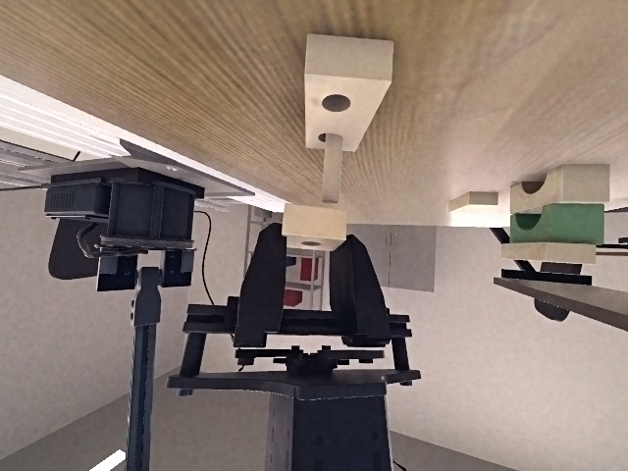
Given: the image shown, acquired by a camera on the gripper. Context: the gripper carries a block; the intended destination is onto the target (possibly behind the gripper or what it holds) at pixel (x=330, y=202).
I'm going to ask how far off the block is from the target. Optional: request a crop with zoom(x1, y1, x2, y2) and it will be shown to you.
zoom(270, 180, 370, 280)
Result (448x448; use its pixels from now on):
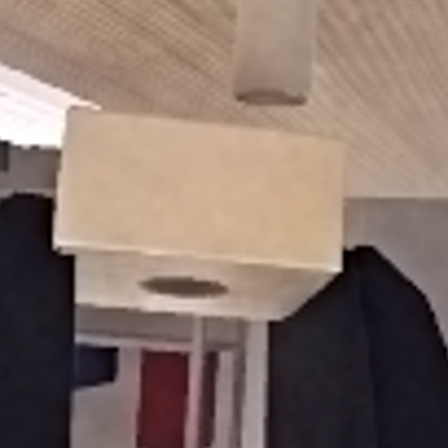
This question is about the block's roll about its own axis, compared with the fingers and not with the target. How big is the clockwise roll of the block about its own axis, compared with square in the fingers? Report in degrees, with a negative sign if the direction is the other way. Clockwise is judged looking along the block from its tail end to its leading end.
-10
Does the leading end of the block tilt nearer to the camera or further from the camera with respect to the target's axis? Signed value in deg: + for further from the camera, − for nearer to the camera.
12
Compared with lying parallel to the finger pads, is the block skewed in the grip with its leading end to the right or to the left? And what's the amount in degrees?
0°
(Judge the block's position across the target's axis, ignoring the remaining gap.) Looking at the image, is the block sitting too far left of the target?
Yes
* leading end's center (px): (191, 163)
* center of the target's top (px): (271, 101)
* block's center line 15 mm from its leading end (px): (182, 288)
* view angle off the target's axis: 79°
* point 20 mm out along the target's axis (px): (261, 273)
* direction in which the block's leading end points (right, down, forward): [0.06, -0.97, 0.25]
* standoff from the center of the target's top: 7.6 mm
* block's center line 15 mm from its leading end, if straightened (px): (183, 291)
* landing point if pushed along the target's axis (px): (195, 99)
